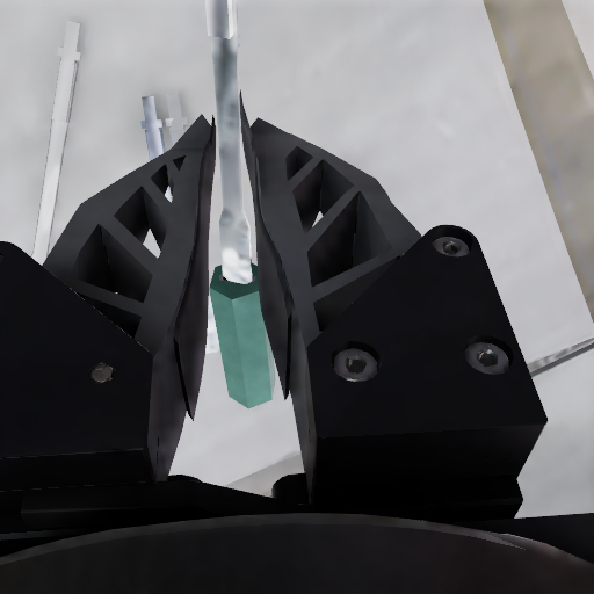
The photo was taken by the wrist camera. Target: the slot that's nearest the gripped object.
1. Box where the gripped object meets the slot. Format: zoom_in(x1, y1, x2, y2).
zoom_in(160, 180, 300, 320)
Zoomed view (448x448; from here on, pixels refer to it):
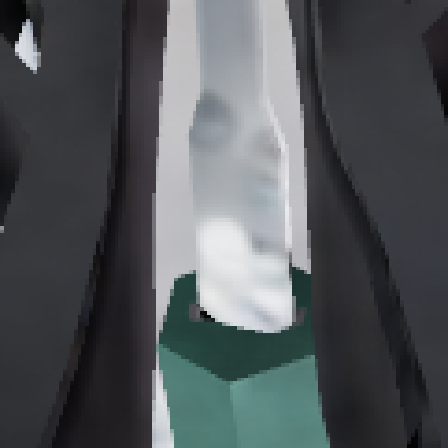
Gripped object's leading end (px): [246, 325]
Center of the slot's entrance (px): [246, 314]
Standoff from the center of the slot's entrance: 3.1 mm
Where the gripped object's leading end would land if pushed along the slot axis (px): [250, 351]
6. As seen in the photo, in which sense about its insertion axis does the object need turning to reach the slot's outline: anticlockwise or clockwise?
anticlockwise
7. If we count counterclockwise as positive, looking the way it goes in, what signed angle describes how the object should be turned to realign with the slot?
10°
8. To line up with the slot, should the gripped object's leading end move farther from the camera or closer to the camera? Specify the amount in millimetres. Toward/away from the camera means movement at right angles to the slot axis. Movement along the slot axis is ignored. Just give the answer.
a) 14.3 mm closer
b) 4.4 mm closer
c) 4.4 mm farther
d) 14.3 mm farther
c
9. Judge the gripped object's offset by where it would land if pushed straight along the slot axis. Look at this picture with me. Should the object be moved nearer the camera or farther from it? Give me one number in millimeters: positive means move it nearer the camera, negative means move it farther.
-4.4 mm
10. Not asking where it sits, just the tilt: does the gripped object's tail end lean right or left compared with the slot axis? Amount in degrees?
Right, 3°
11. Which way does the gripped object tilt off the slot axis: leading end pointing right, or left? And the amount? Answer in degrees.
Left, 3°
